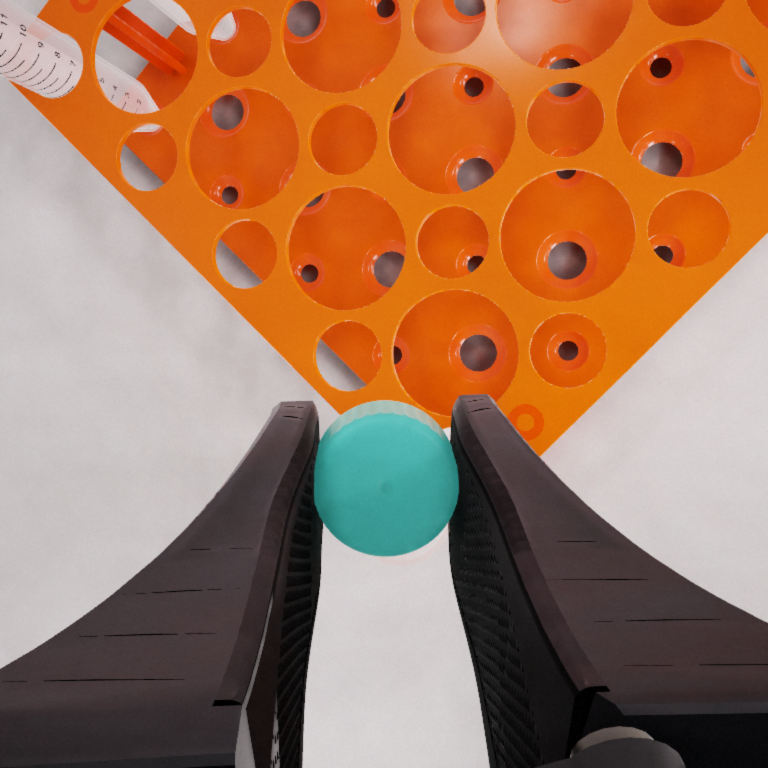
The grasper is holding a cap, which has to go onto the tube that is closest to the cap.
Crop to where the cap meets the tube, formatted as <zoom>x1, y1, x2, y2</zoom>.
<zoom>270, 190, 640, 560</zoom>
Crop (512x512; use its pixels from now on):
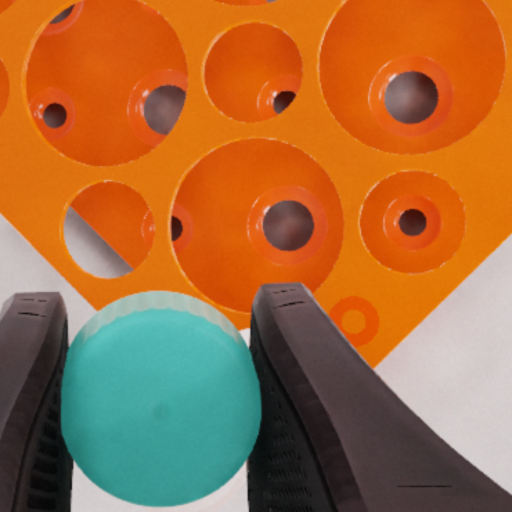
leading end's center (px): [158, 387]
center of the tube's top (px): [177, 446]
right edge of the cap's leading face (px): [256, 385]
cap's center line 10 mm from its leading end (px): [160, 409]
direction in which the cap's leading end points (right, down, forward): [-0.02, -0.11, 0.99]
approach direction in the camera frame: [0.23, -0.04, 0.97]
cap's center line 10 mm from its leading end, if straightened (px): [135, 402]
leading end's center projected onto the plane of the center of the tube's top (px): [171, 379]
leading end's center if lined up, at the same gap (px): [165, 458]

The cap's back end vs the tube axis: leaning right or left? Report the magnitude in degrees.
right, 14 degrees

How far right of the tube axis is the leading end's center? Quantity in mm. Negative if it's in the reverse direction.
-1

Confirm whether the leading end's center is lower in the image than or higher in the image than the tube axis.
higher

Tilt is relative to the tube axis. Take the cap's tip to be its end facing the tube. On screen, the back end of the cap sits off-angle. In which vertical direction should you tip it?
Up

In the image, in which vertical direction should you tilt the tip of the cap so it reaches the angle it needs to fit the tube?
Down
